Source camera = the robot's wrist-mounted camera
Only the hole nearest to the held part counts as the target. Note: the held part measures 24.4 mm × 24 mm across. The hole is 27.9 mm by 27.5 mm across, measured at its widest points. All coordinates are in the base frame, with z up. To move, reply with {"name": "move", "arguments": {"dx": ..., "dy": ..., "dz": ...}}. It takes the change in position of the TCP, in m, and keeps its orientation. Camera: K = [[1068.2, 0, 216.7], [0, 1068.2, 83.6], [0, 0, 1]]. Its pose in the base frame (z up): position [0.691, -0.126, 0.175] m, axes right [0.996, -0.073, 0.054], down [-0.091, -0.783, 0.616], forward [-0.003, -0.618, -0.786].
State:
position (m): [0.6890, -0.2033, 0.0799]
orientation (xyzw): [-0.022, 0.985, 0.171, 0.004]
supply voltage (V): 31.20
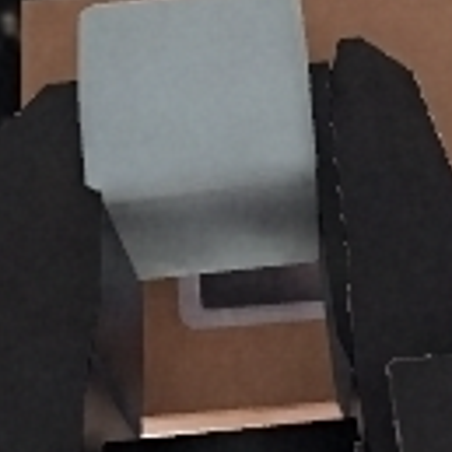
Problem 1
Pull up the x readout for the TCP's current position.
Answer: 0.6890
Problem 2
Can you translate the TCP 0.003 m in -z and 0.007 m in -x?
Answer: {"name": "move", "arguments": {"dx": -0.0070, "dy": 0.0000, "dz": -0.0030}}
